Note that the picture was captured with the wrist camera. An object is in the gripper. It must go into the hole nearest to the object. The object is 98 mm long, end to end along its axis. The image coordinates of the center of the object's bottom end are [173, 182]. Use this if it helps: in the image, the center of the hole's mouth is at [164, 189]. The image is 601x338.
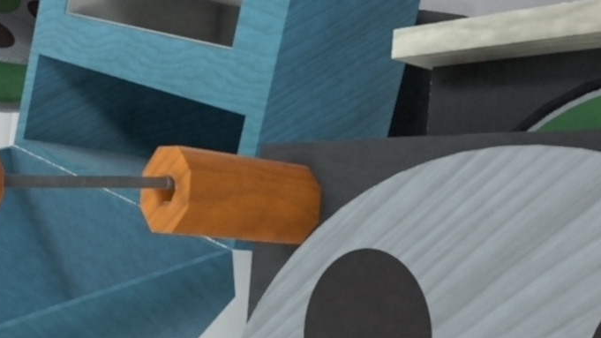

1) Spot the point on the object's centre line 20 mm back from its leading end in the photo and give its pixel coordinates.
[103, 182]

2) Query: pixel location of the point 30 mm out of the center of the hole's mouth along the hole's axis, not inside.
[57, 176]

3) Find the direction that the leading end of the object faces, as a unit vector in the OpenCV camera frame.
[0.75, -0.03, 0.66]

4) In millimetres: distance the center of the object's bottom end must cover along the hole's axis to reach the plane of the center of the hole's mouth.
0.9 mm

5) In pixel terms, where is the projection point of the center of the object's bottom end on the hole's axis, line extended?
[161, 189]

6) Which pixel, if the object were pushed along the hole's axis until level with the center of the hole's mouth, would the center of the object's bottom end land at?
[176, 183]

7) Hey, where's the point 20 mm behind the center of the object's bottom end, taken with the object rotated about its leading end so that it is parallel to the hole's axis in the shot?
[103, 173]

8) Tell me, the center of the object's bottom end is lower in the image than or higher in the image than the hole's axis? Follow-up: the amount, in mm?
higher, 2.0 mm

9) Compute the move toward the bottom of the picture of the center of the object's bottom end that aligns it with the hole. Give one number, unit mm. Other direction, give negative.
2.0

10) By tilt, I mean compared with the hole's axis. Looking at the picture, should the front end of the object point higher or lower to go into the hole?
lower

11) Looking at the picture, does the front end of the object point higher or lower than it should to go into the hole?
higher

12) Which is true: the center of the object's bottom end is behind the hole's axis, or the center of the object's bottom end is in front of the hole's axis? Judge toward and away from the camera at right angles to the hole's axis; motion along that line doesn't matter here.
in front

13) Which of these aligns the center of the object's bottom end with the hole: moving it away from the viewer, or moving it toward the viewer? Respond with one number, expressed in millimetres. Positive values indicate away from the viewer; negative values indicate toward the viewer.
5.2
